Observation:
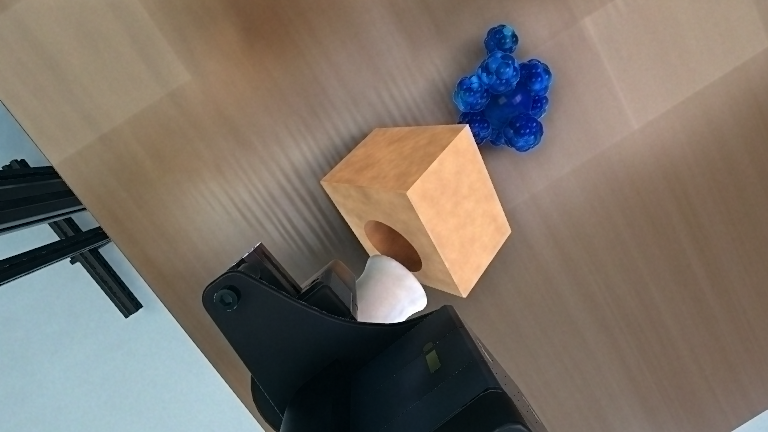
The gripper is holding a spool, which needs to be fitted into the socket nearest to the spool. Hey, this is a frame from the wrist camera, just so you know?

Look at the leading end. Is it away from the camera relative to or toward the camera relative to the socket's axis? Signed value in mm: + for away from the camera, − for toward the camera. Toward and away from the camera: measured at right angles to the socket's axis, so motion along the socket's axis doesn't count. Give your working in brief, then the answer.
Leading end at (397, 281), socket at (392, 246)
Gap along the axis ≈ 10.3 mm
Pushed straight in, it lands at (411, 263)
Its miss has a component of 0.0 px away from the camera
Scale that way ≈ 0.94 px/mm
Offset = 0.0 / 0.94 = 0.0 mm
Final answer: 0.0
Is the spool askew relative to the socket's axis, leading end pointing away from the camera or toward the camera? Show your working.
Leading end at (397, 281)
20 mm back along its center line: (365, 317)
If it were straight, that would be at (366, 320)
The difference has a component of 1.0 px toward the camera
At about 0.62 px/mm, that's 1.0 / 0.62 = 1.6 mm
Its rear end leans asin(1.6 / 20) = 5° that way, so its leading end points away from the camera
Final answer: away
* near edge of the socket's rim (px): (401, 234)
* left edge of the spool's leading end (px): (370, 256)
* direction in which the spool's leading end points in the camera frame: [0.62, -0.61, 0.50]
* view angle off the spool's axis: 65°
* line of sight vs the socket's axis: 67°
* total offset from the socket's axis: 10.6 mm
